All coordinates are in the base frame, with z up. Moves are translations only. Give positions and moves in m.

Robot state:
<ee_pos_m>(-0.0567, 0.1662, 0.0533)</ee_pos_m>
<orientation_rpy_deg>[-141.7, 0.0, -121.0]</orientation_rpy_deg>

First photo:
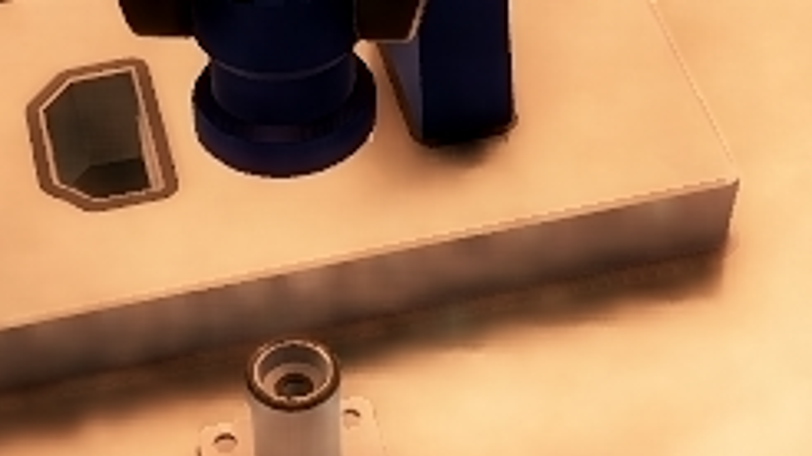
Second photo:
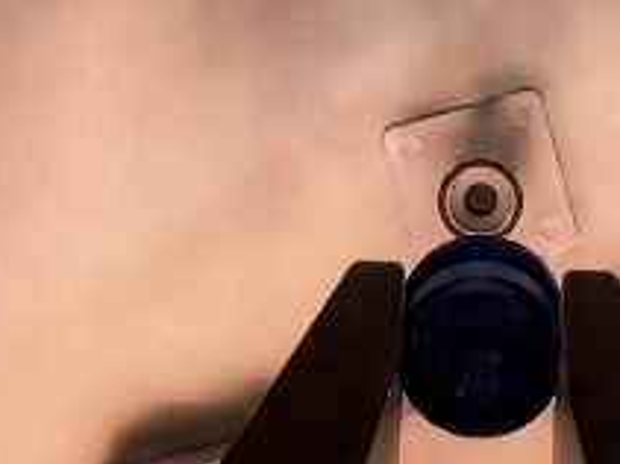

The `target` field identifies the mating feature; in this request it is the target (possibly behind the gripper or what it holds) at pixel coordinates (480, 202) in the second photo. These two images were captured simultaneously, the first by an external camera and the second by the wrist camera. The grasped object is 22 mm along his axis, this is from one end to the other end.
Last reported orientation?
[-141.7, 0.0, -121.0]
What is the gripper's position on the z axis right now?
0.0533
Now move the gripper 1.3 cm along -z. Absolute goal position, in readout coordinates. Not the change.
(-0.0567, 0.1662, 0.0403)
